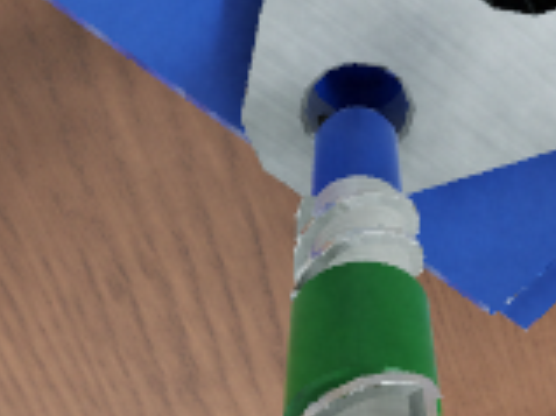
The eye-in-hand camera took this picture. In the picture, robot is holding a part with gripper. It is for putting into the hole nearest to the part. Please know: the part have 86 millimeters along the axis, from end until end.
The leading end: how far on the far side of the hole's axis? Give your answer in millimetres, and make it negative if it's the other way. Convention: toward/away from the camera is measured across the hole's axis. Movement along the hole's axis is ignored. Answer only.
-1

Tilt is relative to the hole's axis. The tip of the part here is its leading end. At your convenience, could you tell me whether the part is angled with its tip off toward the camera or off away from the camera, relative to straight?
Toward

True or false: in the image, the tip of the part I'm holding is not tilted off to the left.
False

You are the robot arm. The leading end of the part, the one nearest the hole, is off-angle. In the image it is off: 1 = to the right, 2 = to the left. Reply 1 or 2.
2
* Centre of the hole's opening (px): (357, 112)
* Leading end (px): (355, 133)
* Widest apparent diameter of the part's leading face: 73 px
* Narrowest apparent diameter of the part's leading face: 60 px
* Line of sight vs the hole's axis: 34°
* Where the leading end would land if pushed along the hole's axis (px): (356, 108)
